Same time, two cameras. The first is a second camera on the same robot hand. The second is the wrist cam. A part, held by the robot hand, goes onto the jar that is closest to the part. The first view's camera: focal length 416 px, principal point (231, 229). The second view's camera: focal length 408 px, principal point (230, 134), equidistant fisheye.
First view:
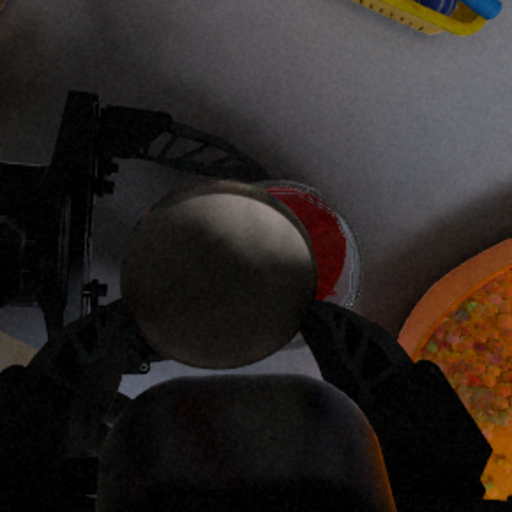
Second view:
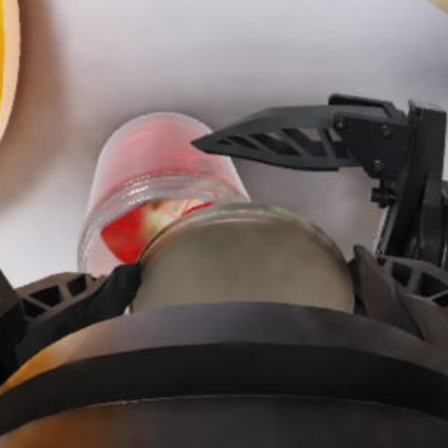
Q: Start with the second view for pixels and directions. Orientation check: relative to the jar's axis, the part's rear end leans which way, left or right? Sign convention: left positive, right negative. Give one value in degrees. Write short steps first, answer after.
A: Leading end at (241, 303)
10 mm back along its center line: (241, 319)
If it were straight, that would be at (247, 322)
The difference has a component of 5.3 px left
At about 2.75 px/mm, that's 5.3 / 2.75 = 1.9 mm
Its rear end leans asin(1.9 / 10) = 11° that way, so its leading end points right
Answer: 11

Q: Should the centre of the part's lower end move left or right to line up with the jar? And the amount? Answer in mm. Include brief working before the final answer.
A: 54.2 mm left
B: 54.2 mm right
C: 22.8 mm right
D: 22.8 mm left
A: Leading end at (241, 303), jar at (176, 278)
Gap along the axis ≈ 19.3 mm
Pushed straight on, it lands at (231, 272)
Its miss has a component of 54.6 px right
Scale that way ≈ 2.4 px/mm
Offset = 54.6 / 2.4 = 22.8 mm
Answer: D

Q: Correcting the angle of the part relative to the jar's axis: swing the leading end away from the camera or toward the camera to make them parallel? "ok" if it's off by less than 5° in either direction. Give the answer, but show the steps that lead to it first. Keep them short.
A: If it were straight, the part would be seen about 47° from end-on
It's seen about 36° from end-on
Its rear end leans 47 - 36 = 11° toward the camera, so its leading end points away from the camera
Answer: toward
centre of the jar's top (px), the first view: (274, 269)
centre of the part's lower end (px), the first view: (219, 276)
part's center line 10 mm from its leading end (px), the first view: (220, 285)
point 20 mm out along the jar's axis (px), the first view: (271, 279)
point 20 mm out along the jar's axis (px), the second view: (181, 312)
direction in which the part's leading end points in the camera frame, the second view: [0.02, -0.21, 0.98]
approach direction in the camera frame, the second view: [-0.20, -0.36, 0.91]
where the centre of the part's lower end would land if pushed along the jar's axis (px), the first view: (227, 267)
